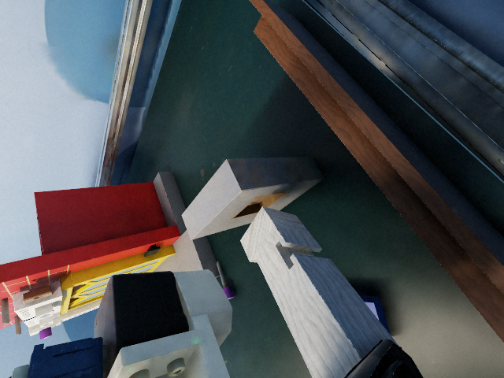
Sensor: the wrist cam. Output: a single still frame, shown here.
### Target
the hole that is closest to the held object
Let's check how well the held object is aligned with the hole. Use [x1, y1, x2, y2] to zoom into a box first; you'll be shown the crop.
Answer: [180, 118, 440, 378]
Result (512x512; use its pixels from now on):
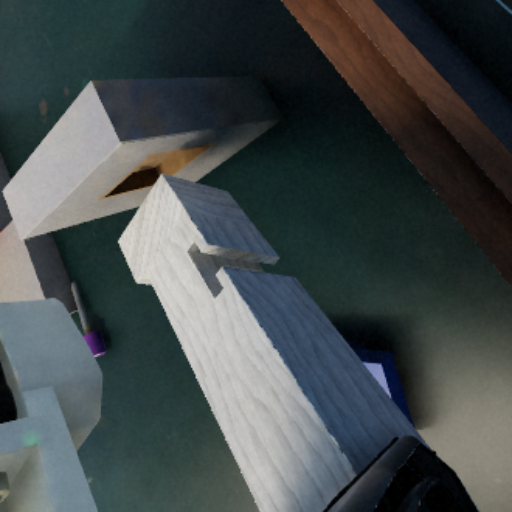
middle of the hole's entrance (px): [157, 171]
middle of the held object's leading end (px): [173, 215]
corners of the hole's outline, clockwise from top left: [103, 197], [151, 156], [210, 145], [162, 183]
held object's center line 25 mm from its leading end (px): [196, 253]
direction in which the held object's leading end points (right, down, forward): [-0.35, -0.54, 0.77]
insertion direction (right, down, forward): [-0.42, -0.85, 0.31]
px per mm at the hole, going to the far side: 0.5
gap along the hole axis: 25 mm
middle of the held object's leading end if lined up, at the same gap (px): [179, 215]
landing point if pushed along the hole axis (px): [151, 170]
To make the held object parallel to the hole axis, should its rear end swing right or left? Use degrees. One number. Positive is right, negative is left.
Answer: -4
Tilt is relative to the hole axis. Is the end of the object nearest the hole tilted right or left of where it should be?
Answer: left
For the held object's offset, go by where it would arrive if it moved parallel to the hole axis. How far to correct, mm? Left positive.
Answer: -3 mm
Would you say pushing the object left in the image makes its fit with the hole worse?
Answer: Yes
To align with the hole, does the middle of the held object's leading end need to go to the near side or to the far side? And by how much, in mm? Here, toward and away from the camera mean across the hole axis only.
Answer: Can't tell exactly from this view: probably between 1 mm to the near side and 14 mm to the far side. I'd look again from closer, or from another side.
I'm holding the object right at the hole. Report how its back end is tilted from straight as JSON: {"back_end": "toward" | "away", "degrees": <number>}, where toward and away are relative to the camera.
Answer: {"back_end": "toward", "degrees": 32}
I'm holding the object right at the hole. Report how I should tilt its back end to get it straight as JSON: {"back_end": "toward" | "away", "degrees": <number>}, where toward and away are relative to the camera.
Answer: {"back_end": "away", "degrees": 32}
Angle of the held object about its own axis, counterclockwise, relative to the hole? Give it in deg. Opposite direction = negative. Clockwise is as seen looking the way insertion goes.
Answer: -8
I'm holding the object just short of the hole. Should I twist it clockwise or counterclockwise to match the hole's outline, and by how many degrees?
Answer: Counterclockwise, 8 degrees.
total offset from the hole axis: 8 mm
